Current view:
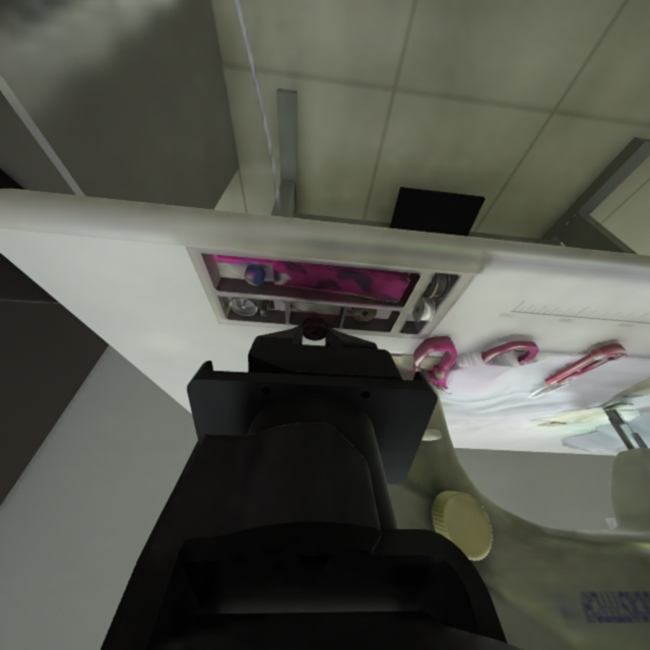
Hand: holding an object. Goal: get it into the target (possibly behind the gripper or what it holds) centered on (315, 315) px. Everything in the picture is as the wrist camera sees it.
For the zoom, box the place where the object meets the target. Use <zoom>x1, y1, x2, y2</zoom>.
<zoom>280, 280, 390, 390</zoom>
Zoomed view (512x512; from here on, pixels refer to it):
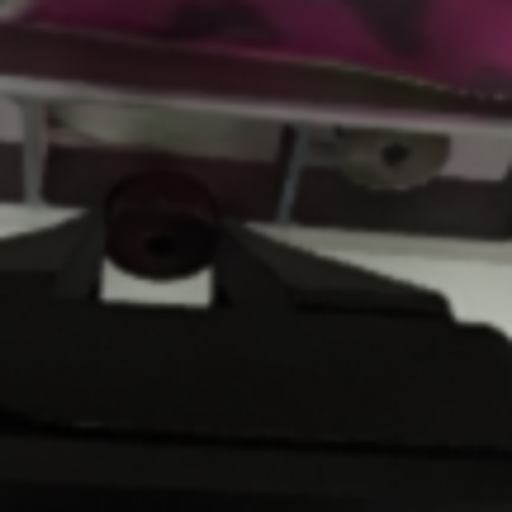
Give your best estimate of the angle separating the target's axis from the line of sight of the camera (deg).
51
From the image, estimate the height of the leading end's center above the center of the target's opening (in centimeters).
0.36
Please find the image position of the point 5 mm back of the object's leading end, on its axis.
(161, 230)
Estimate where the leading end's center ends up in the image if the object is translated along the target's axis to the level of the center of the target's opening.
(163, 193)
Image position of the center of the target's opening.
(162, 166)
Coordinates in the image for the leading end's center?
(162, 209)
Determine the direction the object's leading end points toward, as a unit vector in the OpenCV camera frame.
[0.01, -0.73, 0.68]
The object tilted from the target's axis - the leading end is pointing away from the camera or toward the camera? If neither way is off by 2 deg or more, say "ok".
away
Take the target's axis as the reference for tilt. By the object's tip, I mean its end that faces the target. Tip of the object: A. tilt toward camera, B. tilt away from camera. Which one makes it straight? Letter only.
A
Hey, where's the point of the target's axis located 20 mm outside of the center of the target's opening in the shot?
(155, 261)
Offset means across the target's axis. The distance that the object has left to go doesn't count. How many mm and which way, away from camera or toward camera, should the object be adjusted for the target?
7.7 mm toward the camera.
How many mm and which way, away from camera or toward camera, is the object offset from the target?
7.7 mm away from the camera.
